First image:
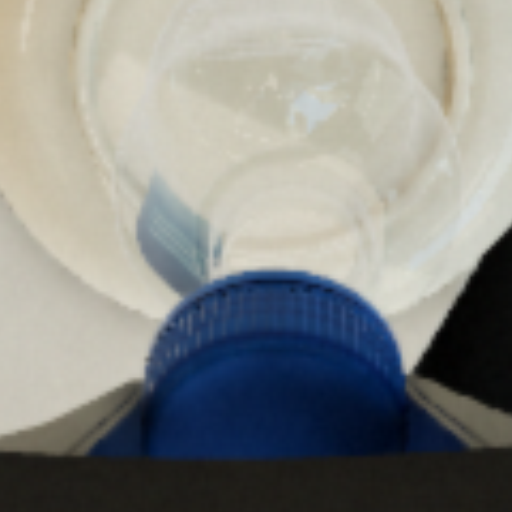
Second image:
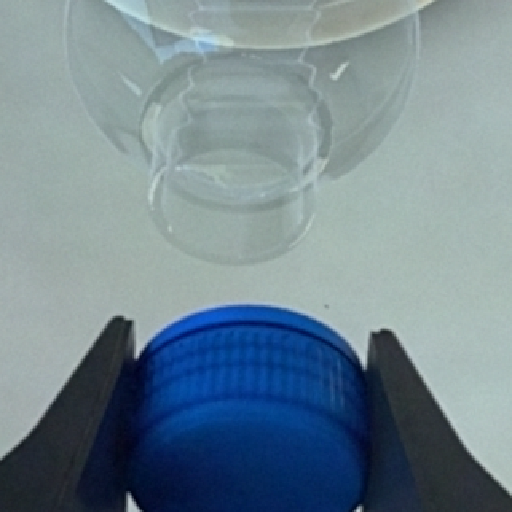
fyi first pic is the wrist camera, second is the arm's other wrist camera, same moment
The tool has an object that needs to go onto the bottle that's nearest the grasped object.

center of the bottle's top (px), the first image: [295, 278]
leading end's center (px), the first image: [274, 375]
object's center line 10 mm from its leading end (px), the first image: [273, 419]
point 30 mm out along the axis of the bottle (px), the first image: [303, 364]
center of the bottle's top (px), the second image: [231, 207]
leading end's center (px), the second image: [248, 390]
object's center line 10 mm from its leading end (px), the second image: [248, 448]
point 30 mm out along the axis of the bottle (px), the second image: [221, 358]
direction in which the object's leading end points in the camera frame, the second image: [0.00, -0.74, 0.67]
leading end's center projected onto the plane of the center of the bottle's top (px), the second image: [256, 213]
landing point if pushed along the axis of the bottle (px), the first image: [270, 273]

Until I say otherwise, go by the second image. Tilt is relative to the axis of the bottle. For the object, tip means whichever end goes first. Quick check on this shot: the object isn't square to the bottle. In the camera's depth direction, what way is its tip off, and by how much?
Away from the camera, 6°

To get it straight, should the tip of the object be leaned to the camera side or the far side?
Lean it 6° to the camera side.

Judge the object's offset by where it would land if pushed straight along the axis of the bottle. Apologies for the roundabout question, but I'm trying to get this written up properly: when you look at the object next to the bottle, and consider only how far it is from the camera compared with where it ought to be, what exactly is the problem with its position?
It's too far from the camera

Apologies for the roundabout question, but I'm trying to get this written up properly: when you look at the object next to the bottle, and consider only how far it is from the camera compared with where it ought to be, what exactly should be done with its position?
Move it closer to the camera

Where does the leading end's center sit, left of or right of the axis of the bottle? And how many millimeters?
4 mm right

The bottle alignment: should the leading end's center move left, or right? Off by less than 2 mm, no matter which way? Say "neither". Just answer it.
left
